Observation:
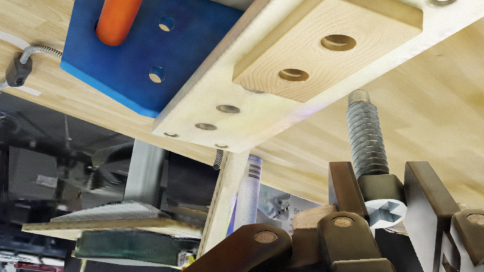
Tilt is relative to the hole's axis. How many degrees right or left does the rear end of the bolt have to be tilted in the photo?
9° left.
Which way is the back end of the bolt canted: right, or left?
It's canted right.
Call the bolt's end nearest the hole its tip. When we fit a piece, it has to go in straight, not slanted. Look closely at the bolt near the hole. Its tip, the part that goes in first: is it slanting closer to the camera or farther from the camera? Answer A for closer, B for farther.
B
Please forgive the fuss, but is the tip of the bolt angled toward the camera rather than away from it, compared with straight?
No
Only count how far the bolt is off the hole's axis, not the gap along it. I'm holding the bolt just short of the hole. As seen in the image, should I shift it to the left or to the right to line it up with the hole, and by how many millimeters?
To the left, 8.8 mm
